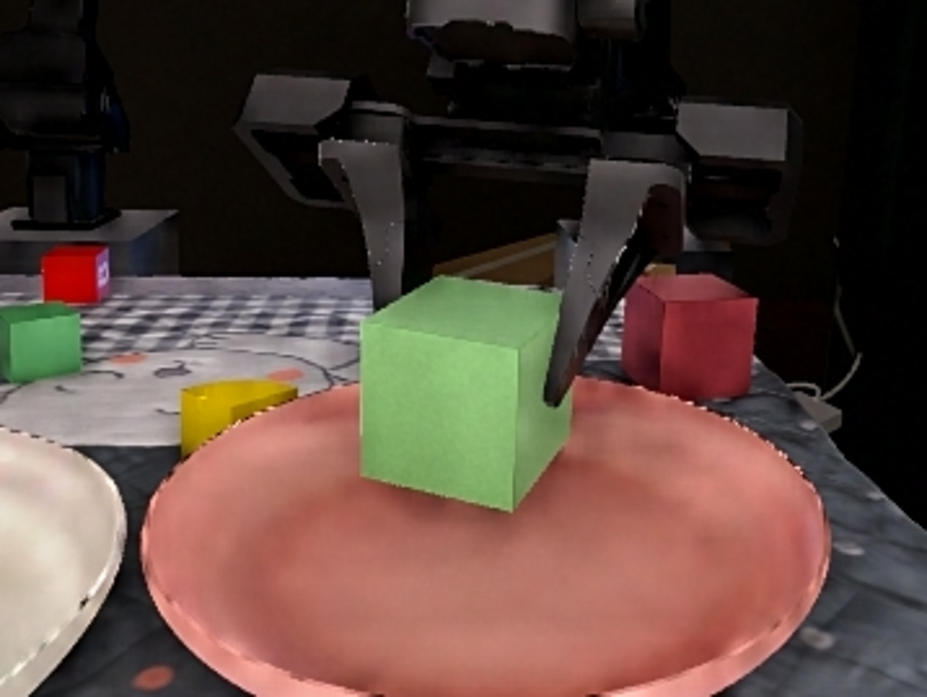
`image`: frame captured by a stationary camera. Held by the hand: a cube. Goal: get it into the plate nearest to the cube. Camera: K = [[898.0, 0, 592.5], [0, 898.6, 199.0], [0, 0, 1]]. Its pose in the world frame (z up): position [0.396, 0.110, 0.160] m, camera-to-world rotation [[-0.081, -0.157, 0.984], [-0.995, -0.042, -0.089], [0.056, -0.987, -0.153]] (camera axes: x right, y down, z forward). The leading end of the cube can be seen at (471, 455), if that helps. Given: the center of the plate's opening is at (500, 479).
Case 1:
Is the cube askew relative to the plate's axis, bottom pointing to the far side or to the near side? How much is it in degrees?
Far side, 4°

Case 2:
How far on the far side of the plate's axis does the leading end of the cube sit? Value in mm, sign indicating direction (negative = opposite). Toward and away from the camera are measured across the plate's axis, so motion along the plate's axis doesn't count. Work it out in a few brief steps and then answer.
Bottom at (471, 455), plate at (500, 479)
Gap along the axis ≈ 2.2 mm
Pushed straight in, it lands at (471, 462)
Its miss has a component of 16.9 px to the far side
Scale that way ≈ 1.45 px/mm
Offset = 16.9 / 1.45 = 11.7 mm
Final answer: 11.7

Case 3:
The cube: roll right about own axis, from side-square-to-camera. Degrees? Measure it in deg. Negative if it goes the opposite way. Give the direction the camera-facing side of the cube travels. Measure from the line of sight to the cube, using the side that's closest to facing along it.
-25

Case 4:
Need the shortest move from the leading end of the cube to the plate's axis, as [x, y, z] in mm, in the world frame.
[-11.5, -9.5, 0.0]

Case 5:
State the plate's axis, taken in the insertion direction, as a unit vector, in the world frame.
[0.00, 0.00, -1.00]

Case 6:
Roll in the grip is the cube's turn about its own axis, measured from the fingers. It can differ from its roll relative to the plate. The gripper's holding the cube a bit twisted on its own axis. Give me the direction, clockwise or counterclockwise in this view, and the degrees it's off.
Clockwise, 9°

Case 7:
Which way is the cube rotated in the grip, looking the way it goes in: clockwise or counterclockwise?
clockwise

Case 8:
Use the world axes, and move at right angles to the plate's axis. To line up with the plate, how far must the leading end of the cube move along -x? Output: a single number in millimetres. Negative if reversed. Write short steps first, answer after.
Move right ≈ 9.3 mm, along [0.02, -1.00, 0.00]
Move to the far side ≈ -11.7 mm, along [1.00, 0.02, 0.00]
x: 9.3 × 0.02 + -11.7 × 1.0 = -11.5 mm
Final answer: 11.5

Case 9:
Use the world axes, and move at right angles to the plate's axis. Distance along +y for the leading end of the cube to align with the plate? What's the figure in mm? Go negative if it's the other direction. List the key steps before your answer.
Move right ≈ 9.3 mm, along [0.02, -1.00, 0.00]
Move to the far side ≈ -11.7 mm, along [1.00, 0.02, 0.00]
y: 9.3 × -1.0 + -11.7 × 0.02 = -9.5 mm
Final answer: -9.5

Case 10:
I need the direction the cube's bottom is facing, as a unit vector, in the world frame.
[0.07, -0.01, -1.00]
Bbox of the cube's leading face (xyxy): [360, 409, 570, 513]
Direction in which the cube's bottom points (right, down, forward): [-0.05, 0.97, 0.22]
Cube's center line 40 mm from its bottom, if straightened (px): (475, 334)
